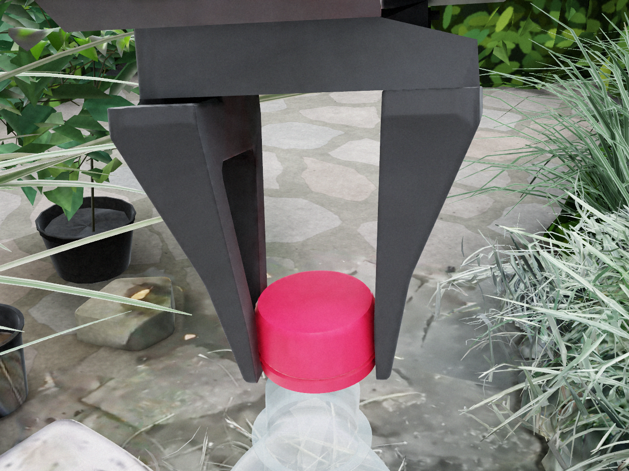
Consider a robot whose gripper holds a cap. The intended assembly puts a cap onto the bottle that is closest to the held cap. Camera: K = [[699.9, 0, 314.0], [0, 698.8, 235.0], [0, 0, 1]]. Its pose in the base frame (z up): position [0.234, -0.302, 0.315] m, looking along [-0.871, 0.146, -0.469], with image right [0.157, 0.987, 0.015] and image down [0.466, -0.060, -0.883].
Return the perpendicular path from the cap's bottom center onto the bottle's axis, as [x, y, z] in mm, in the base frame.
[7.1, -2.7, 0.0]
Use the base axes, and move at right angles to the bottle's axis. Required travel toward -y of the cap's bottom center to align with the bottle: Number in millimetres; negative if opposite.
2.7
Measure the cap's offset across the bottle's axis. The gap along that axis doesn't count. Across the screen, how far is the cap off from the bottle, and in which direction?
1.4 mm to the right
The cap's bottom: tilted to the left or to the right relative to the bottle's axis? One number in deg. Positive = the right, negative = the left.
5
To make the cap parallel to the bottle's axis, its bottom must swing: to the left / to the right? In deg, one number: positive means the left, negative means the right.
5
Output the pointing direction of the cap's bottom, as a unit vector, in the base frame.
[0.02, 0.08, -1.00]
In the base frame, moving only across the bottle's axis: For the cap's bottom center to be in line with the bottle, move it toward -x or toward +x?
+x
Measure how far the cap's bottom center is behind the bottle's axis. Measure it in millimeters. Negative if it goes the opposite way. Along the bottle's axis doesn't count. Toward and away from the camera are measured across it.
7.4
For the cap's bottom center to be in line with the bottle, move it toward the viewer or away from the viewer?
toward
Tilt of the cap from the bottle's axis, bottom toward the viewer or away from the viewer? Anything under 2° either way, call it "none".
none
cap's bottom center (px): [318, 354]
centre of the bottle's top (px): [312, 387]
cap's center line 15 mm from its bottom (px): [315, 308]
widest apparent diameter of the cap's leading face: 118 px
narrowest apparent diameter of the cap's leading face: 73 px
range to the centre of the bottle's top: 18.9 cm
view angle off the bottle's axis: 50°
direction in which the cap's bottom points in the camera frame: [0.07, 0.88, 0.47]
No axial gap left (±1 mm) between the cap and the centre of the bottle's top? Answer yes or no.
no
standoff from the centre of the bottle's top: 5.1 mm
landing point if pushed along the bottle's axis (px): [318, 369]
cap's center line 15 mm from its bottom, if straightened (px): [320, 308]
